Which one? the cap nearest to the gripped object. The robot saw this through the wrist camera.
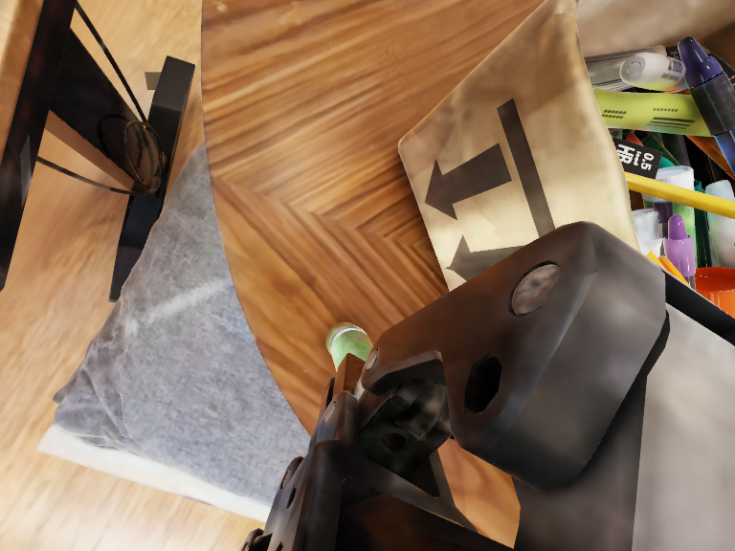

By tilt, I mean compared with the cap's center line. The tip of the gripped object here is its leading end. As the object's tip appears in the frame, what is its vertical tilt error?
Tip tilted up
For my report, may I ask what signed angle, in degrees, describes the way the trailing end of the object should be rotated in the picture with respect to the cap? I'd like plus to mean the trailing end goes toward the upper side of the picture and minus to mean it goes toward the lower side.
+18.4°
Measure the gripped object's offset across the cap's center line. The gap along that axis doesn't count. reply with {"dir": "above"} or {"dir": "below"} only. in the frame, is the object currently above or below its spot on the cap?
{"dir": "above"}
